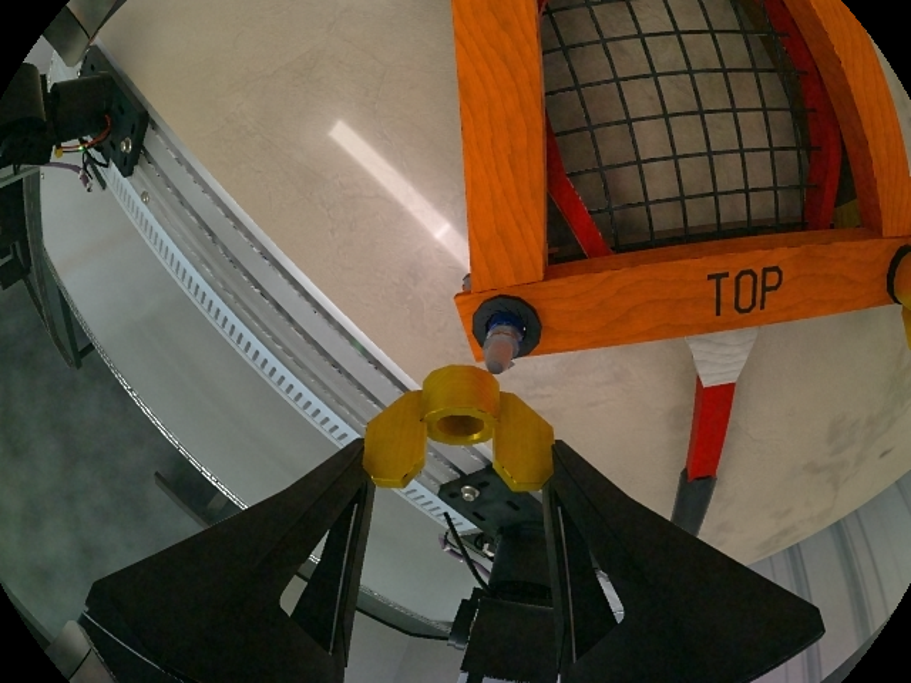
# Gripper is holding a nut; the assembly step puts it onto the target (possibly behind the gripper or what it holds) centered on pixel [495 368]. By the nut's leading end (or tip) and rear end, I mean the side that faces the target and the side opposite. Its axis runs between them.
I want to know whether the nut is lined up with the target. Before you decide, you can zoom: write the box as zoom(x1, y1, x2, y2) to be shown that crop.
zoom(360, 300, 570, 510)
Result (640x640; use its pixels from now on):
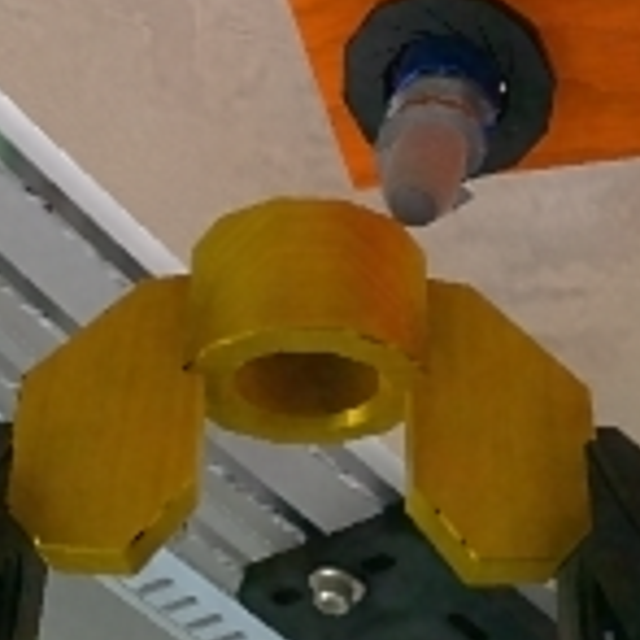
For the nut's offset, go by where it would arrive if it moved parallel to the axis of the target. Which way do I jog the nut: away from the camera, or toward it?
toward
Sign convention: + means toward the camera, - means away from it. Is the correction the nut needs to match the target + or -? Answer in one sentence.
The correction is +.
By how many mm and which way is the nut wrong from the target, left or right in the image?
7.8 mm left
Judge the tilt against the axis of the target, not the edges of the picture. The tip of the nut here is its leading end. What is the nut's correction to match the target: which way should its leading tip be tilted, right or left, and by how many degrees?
Right, 16.4 degrees
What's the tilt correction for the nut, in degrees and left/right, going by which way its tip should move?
16.4° right
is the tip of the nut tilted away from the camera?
no
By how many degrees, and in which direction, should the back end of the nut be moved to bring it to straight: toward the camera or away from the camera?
12.8°, toward the camera
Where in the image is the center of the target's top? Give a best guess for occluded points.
[412, 208]
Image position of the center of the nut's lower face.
[308, 264]
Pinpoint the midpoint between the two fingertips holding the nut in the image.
[305, 479]
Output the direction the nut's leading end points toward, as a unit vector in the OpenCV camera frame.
[0.03, -0.74, 0.67]
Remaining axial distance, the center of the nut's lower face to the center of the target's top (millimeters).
10.5 mm
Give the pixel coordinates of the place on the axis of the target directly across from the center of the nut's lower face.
[393, 272]
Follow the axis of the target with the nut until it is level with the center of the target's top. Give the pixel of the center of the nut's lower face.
[334, 202]
